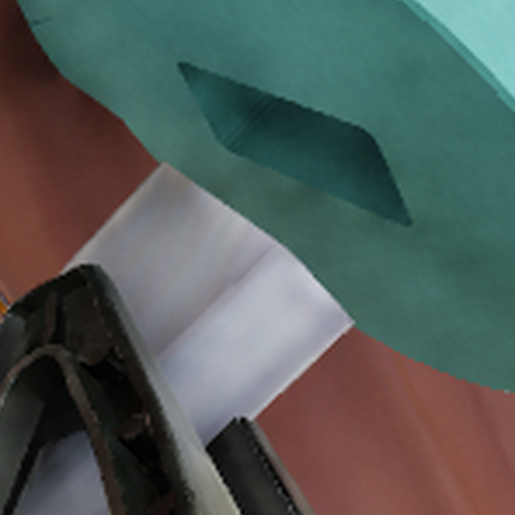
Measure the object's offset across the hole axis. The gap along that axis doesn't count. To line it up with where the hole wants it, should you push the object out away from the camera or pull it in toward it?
Pull in
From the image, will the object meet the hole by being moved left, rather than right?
Yes
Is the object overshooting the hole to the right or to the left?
right
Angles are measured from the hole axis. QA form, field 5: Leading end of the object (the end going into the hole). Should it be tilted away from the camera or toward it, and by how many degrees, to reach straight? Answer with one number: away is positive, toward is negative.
13°
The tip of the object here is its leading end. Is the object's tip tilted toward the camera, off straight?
Yes.
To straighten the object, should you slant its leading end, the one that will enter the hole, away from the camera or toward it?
away
